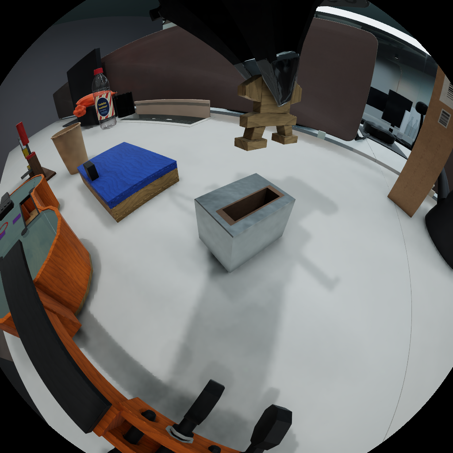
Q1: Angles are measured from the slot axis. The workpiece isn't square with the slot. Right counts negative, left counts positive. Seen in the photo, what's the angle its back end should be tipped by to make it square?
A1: -2°
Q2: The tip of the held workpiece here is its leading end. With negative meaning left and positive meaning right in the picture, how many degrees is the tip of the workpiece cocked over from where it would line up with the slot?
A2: 2°
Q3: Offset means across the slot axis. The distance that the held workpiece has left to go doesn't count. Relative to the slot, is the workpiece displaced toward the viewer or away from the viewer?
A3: Toward the viewer
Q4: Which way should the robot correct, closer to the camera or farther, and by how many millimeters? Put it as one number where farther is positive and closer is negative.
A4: +3.7 mm
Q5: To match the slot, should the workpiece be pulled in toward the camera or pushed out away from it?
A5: Pushed out
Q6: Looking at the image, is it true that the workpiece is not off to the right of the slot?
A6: No
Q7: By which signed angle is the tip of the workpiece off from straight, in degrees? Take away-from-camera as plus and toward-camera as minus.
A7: -5°
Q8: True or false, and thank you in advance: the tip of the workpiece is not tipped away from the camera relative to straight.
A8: True
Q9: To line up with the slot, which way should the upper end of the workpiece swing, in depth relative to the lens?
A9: Toward the lens
